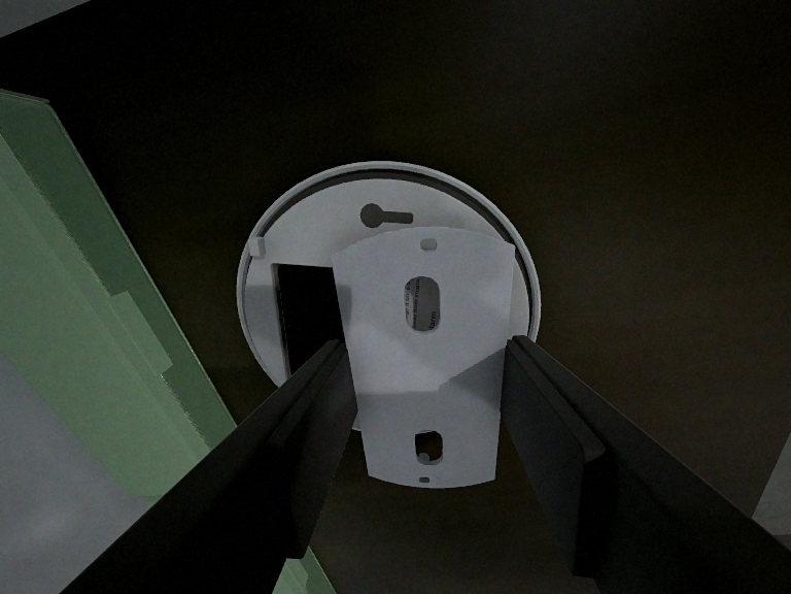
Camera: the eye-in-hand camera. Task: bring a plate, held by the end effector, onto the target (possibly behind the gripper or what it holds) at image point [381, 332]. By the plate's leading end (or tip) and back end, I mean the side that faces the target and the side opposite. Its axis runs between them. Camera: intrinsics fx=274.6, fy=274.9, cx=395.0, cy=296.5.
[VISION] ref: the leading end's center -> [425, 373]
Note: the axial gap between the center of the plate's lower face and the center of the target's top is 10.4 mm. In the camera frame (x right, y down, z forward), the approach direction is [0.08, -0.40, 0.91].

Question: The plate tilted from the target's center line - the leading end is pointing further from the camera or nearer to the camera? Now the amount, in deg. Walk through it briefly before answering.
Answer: If it were straight, the plate would be seen about 39° from end-on
It's seen about 38° from end-on
Its back end leans 39 - 38 = 1° nearer to the camera, so its leading end points further from the camera
Final answer: Further, 1 degree

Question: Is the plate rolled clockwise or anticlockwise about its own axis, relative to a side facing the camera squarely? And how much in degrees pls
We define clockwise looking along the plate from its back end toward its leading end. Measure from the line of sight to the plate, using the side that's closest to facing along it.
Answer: Clockwise, 2 degrees

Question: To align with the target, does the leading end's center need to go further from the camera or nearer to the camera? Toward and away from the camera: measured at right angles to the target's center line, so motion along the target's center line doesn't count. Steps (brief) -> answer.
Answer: Leading end at [425, 373], target at [381, 332]
Gap along the axis ≈ 10.4 mm
Pushed straight on, it lands at [424, 353]
Its miss has a component of 17.1 px further from the camera
Scale that way ≈ 2.54 px/mm
Offset = 17.1 / 2.54 = 6.7 mm
Final answer: Nearer
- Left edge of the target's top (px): [244, 318]
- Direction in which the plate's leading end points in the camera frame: [0.08, -0.39, 0.92]
